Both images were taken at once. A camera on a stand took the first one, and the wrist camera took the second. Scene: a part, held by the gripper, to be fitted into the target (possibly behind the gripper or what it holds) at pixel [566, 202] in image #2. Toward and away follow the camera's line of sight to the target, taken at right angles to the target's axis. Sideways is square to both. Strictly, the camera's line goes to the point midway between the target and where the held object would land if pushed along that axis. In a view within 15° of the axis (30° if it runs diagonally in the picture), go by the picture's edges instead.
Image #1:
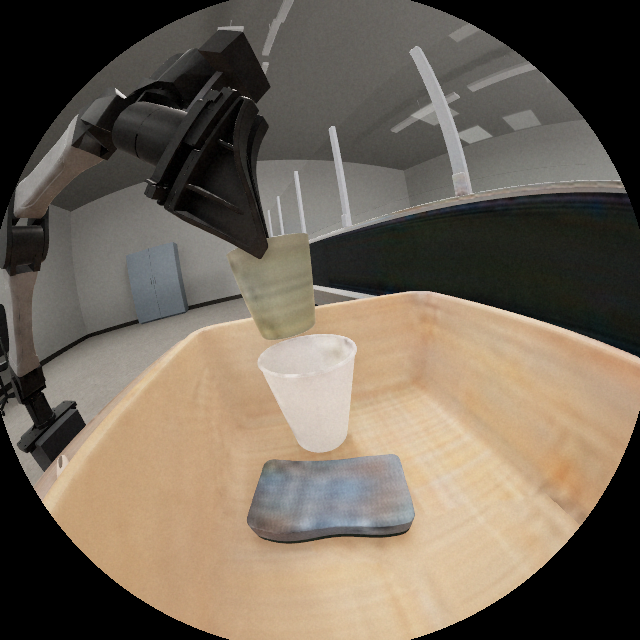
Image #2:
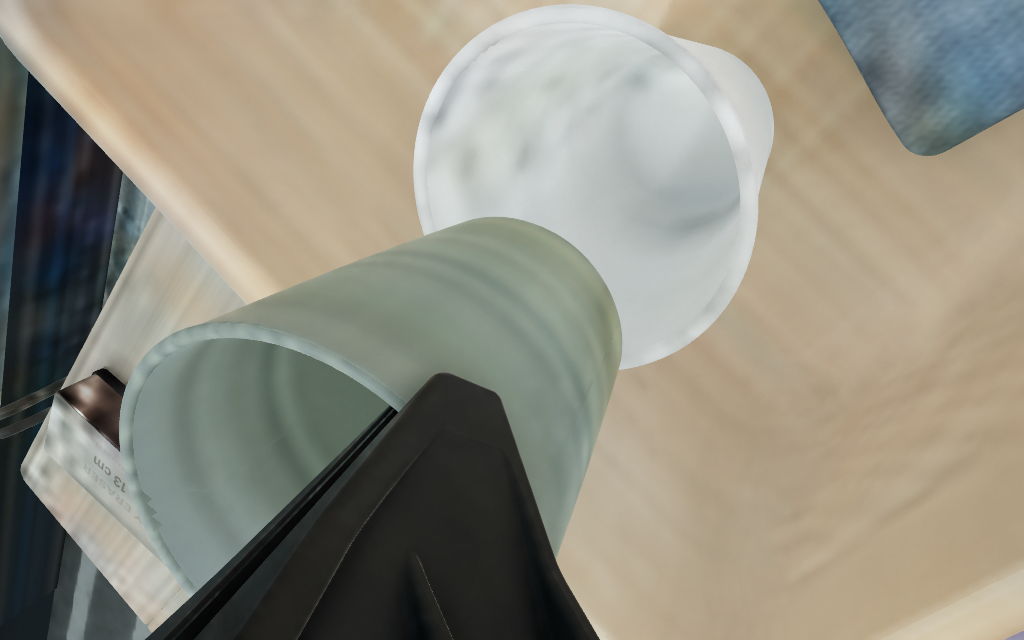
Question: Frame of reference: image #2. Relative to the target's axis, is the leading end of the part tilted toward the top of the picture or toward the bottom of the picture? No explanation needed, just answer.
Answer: up
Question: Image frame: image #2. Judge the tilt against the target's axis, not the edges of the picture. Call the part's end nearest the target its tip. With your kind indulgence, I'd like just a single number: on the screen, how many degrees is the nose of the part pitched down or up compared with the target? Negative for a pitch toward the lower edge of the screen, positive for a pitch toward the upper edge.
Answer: +5°
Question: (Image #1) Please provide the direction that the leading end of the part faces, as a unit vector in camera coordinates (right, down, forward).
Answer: [0.22, 0.94, 0.25]
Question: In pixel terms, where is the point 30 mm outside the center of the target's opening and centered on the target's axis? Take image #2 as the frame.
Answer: (506, 236)
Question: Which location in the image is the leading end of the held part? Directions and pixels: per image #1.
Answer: (289, 330)
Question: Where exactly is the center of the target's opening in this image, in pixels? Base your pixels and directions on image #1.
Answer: (306, 350)
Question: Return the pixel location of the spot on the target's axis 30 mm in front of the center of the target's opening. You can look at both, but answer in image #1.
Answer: (301, 318)
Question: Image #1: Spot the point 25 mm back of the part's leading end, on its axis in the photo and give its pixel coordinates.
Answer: (282, 305)
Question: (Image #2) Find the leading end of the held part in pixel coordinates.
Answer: (517, 320)
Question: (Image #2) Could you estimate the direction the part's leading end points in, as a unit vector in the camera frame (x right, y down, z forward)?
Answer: [0.42, -0.43, 0.80]
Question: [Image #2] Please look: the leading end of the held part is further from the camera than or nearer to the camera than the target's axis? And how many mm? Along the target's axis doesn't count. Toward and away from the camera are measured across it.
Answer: 20.7 mm further
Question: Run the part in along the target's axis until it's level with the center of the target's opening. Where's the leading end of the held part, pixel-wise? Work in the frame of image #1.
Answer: (291, 344)
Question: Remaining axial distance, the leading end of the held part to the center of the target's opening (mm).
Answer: 14.4 mm
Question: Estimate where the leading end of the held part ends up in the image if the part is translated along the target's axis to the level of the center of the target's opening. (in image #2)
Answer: (543, 300)
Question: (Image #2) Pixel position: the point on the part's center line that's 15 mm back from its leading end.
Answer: (489, 349)
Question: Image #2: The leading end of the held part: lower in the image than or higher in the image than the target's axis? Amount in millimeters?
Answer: 16.8 mm lower
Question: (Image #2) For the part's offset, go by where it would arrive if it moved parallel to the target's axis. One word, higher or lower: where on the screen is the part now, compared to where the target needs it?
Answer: lower
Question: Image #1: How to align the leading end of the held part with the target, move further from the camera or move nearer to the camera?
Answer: nearer
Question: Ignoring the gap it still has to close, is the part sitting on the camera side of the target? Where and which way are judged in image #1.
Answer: No
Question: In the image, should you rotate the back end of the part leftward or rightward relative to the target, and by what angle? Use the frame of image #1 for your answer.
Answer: Rightward, 5°
